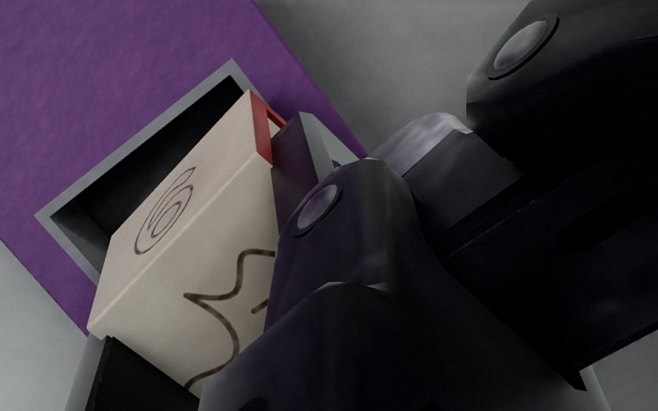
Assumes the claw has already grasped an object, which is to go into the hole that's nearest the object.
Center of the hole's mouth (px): [208, 232]
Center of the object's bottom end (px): [252, 225]
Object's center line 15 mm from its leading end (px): [256, 266]
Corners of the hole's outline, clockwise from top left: [49, 216], [231, 73], [364, 248], [188, 377]
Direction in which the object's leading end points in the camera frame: [-0.05, -0.42, 0.91]
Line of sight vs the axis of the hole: 15 degrees
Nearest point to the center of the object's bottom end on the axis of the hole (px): [208, 241]
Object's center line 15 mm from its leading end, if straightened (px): [254, 253]
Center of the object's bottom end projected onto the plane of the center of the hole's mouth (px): [251, 217]
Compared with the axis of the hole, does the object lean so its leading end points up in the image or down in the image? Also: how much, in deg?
7 degrees up
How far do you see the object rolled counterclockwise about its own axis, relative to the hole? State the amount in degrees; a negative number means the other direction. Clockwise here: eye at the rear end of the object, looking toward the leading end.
10
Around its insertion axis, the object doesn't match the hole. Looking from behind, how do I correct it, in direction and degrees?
Clockwise by 10°
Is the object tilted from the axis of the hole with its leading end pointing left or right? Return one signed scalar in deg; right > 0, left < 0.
-1
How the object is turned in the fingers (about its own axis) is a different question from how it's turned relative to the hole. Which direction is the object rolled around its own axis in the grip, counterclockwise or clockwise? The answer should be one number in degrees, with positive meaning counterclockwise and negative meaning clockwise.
0
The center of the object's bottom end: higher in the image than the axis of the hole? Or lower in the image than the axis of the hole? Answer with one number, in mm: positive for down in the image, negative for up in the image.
-2.4
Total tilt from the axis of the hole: 7 degrees
